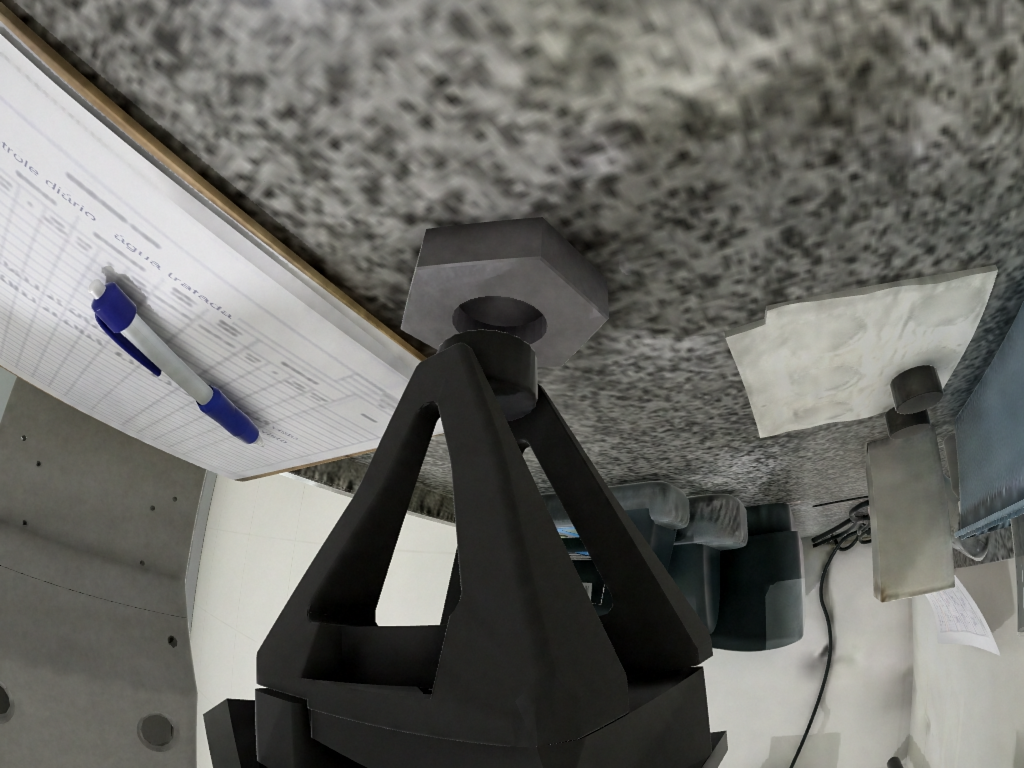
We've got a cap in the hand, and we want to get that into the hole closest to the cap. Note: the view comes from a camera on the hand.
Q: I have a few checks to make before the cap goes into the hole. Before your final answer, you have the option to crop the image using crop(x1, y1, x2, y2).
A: crop(390, 190, 600, 400)
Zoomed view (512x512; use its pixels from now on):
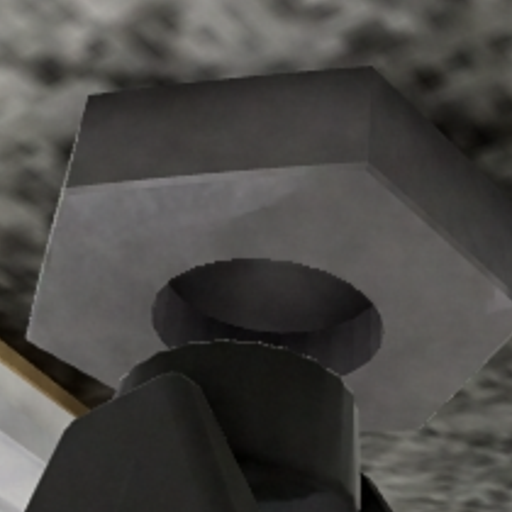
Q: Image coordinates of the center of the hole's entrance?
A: (267, 327)
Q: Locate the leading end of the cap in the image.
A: (235, 406)
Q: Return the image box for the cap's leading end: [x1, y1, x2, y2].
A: [113, 335, 358, 465]
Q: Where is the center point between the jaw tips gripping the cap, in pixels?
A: (227, 450)
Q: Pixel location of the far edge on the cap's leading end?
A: (231, 466)
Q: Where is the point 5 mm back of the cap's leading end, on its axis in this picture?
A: (233, 448)
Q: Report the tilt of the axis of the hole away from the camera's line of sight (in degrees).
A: 57
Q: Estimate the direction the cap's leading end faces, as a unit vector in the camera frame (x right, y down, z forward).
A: [0.02, -0.87, 0.48]
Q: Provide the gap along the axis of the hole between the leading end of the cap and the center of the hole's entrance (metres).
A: 0.0152
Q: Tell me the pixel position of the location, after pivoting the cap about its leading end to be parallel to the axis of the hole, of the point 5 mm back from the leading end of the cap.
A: (231, 449)
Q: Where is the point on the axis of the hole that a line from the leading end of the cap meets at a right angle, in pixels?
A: (256, 444)
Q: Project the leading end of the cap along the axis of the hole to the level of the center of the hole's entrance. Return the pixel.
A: (248, 285)
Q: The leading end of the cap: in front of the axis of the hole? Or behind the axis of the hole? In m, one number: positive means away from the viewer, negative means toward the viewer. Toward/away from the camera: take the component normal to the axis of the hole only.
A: -0.0081
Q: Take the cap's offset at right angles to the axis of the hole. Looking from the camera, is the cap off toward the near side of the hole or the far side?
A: Near side
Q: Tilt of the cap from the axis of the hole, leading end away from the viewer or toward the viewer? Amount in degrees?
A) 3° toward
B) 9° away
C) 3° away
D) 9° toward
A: C
